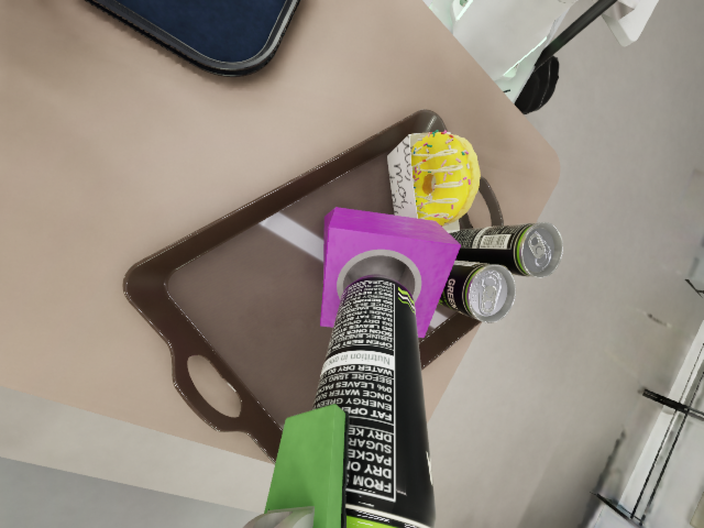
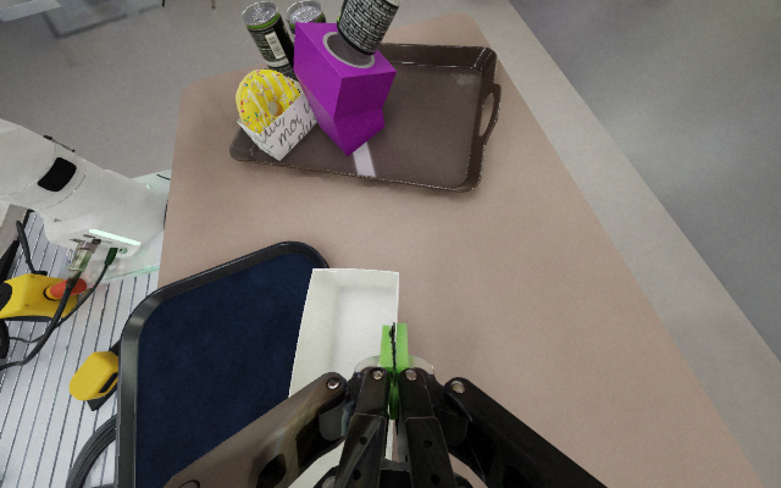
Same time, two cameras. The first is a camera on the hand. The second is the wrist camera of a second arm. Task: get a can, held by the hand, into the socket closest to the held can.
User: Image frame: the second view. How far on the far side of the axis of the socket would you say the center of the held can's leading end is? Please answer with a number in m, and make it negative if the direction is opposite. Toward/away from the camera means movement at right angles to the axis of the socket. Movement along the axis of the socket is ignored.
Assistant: 0.0018
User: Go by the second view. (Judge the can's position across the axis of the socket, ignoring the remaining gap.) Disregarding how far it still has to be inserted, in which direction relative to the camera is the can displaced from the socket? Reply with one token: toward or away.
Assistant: away
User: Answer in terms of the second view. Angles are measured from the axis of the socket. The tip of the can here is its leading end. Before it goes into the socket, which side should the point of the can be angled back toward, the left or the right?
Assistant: It should be angled back toward the right.
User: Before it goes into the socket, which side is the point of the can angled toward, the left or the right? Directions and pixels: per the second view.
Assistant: It's angled toward the left.
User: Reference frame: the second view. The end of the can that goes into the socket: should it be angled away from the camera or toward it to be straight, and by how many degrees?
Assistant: Away from the camera, 2°
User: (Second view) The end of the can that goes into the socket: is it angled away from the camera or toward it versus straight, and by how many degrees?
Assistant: Toward the camera, 2°
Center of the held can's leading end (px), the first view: (377, 295)
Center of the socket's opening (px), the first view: (378, 287)
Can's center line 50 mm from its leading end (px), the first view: (372, 357)
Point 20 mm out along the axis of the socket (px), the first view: (381, 304)
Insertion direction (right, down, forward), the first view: [0.02, -0.47, 0.88]
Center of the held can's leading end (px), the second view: (353, 44)
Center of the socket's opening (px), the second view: (349, 49)
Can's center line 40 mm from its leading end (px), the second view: (369, 8)
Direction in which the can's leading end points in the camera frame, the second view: [-0.55, 0.40, 0.73]
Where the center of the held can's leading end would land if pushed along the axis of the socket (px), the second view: (352, 50)
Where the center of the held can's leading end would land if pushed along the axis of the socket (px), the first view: (377, 291)
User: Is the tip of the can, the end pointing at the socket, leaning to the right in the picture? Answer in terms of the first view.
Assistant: Yes
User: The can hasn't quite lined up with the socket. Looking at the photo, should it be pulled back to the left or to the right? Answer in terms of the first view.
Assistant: It should be pulled back to the right.
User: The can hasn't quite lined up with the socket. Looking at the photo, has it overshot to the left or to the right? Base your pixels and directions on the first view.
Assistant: It has overshot to the left.
